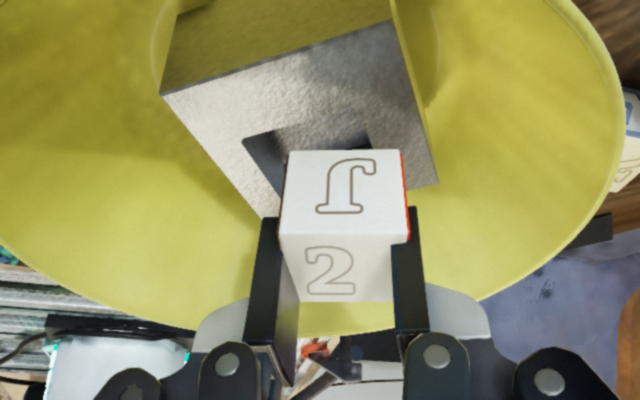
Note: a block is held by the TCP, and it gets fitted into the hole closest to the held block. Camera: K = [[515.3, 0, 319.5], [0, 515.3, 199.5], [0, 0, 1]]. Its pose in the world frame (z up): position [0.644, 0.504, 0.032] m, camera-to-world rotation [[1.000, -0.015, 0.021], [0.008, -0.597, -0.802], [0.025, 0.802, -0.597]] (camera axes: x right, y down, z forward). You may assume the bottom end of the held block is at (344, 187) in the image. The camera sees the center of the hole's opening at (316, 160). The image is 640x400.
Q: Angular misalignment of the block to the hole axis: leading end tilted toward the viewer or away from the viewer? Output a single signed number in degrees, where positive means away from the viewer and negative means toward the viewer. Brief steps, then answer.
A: If it were straight, the block would be seen about 52° from end-on
It's seen about 45° from end-on
Its tail end leans 52 - 45 = 7° toward the viewer, so its leading end points away from the viewer
So: +7
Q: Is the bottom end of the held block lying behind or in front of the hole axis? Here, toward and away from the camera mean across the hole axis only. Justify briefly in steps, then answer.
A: Leading end at (344, 187), hole at (316, 160)
Gap along the axis ≈ 15.2 mm
Pushed straight in, it lands at (342, 148)
Its miss has a component of 10.9 px toward the viewer
Scale that way ≈ 2.12 px/mm
Offset = 10.9 / 2.12 = 5.1 mm
So: In front
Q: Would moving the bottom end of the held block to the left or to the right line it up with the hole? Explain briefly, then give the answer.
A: Leading end at (344, 187), hole at (316, 160)
Gap along the axis ≈ 15.2 mm
Pushed straight in, it lands at (342, 148)
Its miss has a component of 26.5 px to the right
Scale that way ≈ 3.18 px/mm
Offset = 26.5 / 3.18 = 8.3 mm
So: Left
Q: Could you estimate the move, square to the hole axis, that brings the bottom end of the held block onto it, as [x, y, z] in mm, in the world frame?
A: [-8.1, -5.6, 0.0]
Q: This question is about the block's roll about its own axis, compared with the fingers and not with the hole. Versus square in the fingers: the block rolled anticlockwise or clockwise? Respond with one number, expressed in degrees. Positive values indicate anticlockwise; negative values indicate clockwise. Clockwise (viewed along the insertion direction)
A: -7
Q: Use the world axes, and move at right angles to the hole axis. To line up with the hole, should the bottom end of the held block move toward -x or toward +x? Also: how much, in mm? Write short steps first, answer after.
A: Move to the right ≈ -8.4 mm, along [1.00, 0.05, 0.00]
Move away from the viewer ≈ 5.2 mm, along [0.05, -1.00, 0.00]
x: -8.4 × 1.0 + 5.2 × 0.05 = -8.1 mm
So: -x, 8.1 mm
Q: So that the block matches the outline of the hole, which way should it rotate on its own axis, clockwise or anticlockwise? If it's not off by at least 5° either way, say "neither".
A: Anticlockwise
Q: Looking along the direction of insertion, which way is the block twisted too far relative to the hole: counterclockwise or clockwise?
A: clockwise
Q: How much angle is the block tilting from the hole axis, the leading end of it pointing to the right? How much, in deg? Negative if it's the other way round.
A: +4
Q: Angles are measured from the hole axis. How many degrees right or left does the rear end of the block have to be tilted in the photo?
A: 4° right.
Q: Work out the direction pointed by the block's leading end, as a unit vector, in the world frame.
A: [0.07, -0.12, -0.99]
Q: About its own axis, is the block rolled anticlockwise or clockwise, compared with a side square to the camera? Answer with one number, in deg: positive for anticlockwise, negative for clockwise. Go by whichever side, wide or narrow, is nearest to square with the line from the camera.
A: +2
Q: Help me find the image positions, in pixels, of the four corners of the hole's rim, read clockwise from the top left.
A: (238, 139), (355, 106), (386, 179), (284, 204)
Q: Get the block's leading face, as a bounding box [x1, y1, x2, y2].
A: [286, 147, 401, 221]
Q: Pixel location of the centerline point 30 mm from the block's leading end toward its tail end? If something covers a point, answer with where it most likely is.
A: (343, 270)
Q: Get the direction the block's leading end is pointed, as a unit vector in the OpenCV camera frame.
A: [0.05, -0.72, 0.69]
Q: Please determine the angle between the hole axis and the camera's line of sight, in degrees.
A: 49°
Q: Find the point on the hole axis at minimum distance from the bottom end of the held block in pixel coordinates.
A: (317, 199)
